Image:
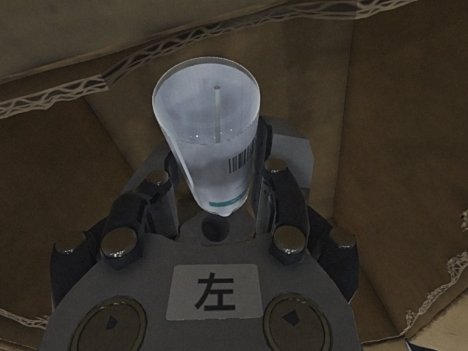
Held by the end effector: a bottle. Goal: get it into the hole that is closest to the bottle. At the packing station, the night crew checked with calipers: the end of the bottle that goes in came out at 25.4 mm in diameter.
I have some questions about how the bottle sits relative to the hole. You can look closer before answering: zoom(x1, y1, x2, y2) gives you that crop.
zoom(140, 120, 320, 300)
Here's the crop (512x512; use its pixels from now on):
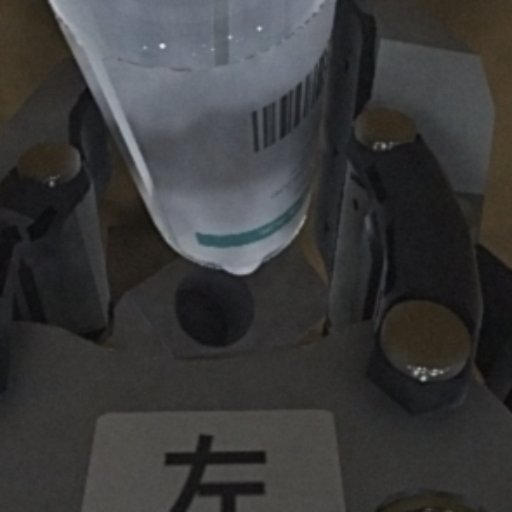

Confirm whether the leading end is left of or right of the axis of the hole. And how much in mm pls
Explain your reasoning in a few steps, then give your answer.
Leading end at (240, 252), hole at (215, 305)
Gap along the axis ≈ 14.8 mm
Pushed straight in, it lands at (225, 268)
Its miss has a component of 8.5 px right
Scale that way ≈ 2.93 px/mm
Offset = 8.5 / 2.93 = 2.9 mm
So: right, 2.9 mm

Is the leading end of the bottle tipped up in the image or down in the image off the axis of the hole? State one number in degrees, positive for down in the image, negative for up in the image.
-4

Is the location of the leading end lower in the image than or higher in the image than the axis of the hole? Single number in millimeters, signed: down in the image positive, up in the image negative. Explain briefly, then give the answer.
Leading end at (240, 252), hole at (215, 305)
Gap along the axis ≈ 14.8 mm
Pushed straight in, it lands at (225, 268)
Its miss has a component of 38.1 px up in the image
Scale that way ≈ 2.96 px/mm
Offset = 38.1 / 2.96 = 12.9 mm
So: -12.9
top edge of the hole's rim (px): (216, 265)
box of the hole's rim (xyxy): [174, 264, 254, 347]
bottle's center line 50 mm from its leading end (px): (230, 191)
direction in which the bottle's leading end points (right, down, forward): [0.01, 0.43, 0.90]
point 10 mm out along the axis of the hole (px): (225, 296)
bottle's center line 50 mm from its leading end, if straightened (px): (307, 186)
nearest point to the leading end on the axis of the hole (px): (230, 291)
